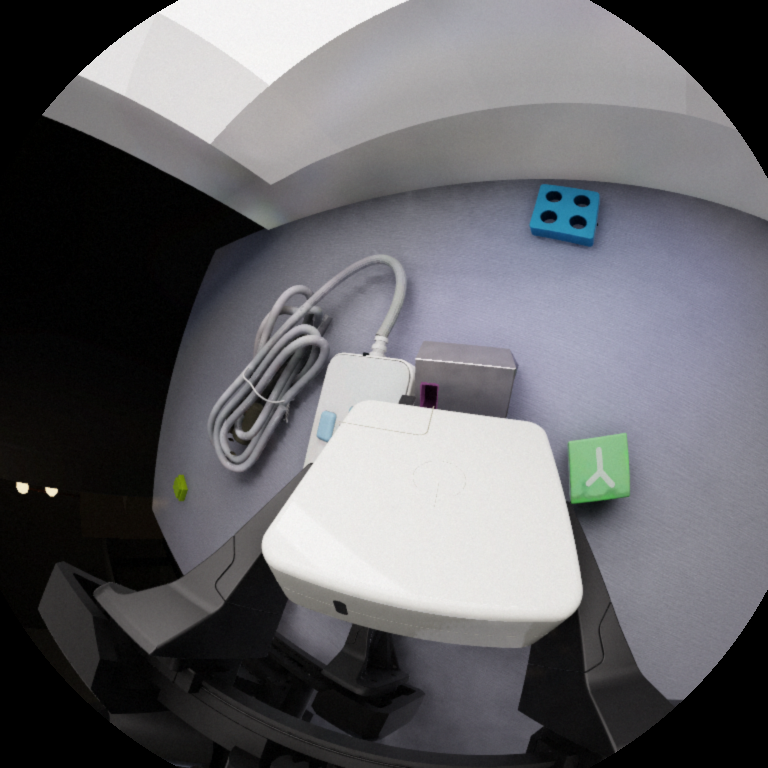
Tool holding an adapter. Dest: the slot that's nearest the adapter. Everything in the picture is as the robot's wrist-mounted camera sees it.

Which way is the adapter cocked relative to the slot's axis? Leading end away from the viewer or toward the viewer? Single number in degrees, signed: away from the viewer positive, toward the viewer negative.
1
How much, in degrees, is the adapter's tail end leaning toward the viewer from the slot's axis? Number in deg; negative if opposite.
1
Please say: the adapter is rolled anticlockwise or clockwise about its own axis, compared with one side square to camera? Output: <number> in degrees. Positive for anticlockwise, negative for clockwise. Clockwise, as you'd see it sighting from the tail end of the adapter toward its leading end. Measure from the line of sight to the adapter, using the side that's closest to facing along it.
15
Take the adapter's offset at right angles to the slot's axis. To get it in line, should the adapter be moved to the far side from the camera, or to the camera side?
To the camera side, 4.0 mm.
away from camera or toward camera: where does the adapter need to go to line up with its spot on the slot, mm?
toward camera, 4.0 mm
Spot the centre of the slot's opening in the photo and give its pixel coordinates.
[428, 399]
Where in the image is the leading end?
[408, 408]
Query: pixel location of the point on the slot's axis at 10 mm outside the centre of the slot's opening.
[425, 411]
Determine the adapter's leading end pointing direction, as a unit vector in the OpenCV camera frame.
[0.26, -0.43, 0.87]
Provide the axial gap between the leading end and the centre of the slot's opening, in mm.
6.4 mm
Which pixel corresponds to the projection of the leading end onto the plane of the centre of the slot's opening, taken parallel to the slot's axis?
[410, 401]
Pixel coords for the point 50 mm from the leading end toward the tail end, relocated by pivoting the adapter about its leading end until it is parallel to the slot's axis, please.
[376, 489]
